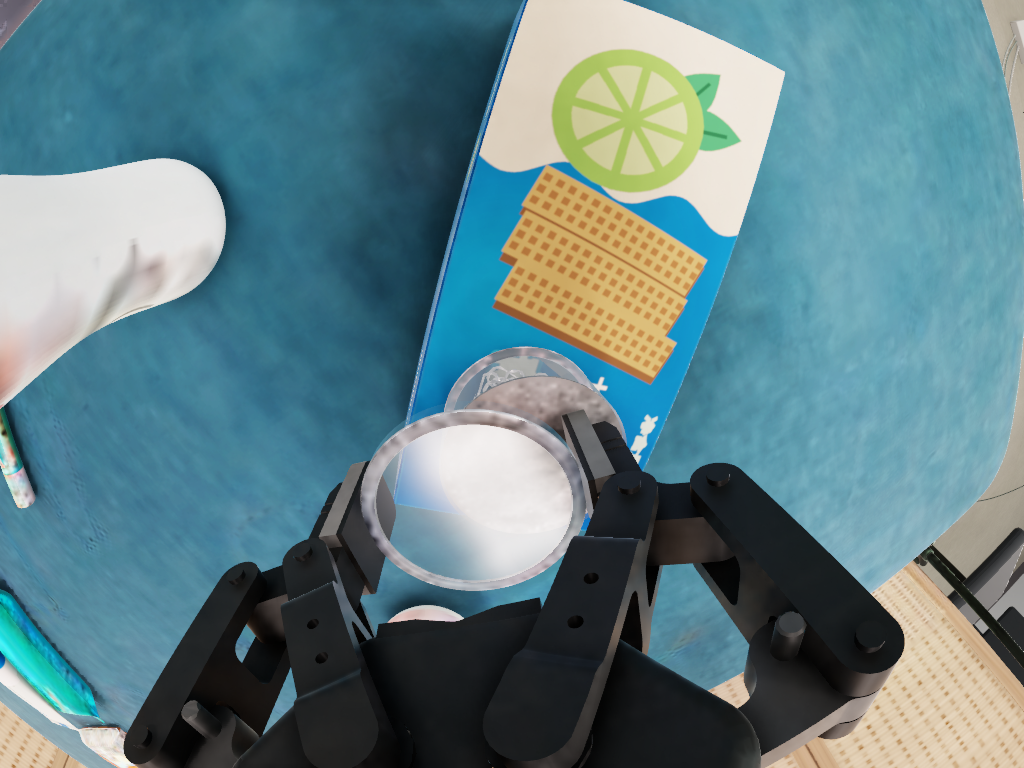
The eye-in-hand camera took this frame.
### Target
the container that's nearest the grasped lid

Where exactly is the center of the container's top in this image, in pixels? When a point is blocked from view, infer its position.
[534, 463]
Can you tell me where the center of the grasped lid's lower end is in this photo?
[473, 500]
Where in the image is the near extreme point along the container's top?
[520, 375]
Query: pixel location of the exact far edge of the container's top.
[546, 533]
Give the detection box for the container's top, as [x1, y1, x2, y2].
[438, 374, 625, 535]
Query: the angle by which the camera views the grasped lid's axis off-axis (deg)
36
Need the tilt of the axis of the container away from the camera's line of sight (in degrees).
34
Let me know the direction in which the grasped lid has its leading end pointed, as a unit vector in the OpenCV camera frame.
[-0.07, -0.38, 0.92]
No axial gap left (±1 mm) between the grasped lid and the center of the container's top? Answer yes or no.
no
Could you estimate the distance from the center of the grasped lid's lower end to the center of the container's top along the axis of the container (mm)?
15.4
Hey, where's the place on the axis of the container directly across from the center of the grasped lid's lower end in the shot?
[544, 492]
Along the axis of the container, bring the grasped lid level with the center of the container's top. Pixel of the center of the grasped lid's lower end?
[470, 469]
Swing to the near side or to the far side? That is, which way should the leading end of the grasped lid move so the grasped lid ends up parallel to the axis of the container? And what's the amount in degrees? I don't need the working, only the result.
1° to the near side
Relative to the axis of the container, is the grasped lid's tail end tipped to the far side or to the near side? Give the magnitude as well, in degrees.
1° to the near side
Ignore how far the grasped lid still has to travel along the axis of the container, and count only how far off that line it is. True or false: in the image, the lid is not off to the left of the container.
False
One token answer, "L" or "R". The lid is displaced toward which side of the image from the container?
L
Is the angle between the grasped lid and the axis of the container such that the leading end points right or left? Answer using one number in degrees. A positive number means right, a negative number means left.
3
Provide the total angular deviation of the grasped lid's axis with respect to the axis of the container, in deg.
3
